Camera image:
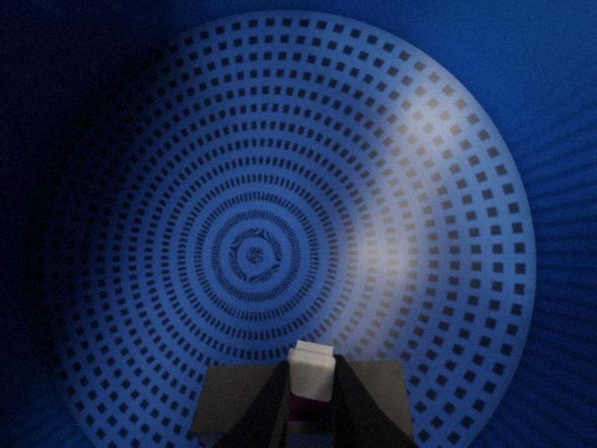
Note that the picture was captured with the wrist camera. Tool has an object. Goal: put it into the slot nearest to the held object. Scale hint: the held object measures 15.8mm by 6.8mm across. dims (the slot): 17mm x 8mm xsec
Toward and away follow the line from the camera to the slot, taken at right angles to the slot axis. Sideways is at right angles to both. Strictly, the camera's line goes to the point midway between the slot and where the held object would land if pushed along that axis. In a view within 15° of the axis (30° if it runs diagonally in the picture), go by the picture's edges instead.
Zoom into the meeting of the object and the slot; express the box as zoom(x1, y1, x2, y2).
zoom(210, 298, 360, 448)
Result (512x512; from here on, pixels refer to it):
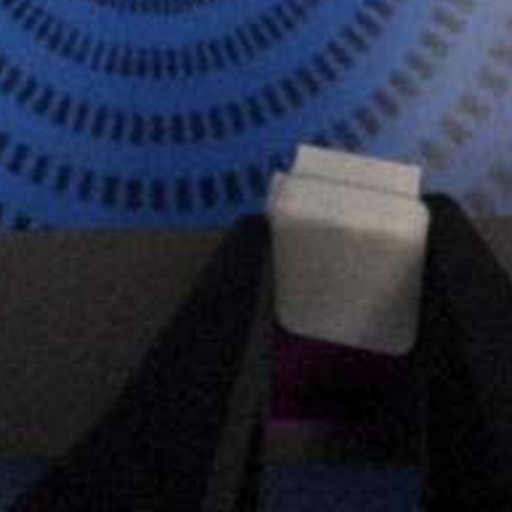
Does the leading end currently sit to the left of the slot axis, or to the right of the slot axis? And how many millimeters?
6 mm right
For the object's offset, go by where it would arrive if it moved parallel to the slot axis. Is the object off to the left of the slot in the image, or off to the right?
It's off to the right.
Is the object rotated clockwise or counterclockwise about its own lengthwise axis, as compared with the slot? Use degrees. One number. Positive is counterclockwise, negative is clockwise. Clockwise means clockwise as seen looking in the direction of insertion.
-7.9
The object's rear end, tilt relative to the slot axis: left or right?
Right
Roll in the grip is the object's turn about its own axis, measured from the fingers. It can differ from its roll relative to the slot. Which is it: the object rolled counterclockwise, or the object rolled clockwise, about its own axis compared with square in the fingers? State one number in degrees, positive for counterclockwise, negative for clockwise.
-9.9
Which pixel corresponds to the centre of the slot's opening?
(309, 376)
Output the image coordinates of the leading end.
(348, 313)
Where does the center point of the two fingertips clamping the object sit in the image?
(345, 256)
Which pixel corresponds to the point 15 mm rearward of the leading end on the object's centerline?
(351, 237)
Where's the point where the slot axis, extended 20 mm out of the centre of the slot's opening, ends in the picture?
(266, 292)
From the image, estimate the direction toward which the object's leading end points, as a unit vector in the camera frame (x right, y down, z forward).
[0.01, 0.78, 0.63]
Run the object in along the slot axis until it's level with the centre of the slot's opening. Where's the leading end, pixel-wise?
(363, 348)
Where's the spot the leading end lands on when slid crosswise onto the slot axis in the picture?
(292, 342)
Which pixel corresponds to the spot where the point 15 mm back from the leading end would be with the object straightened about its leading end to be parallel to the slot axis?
(319, 243)
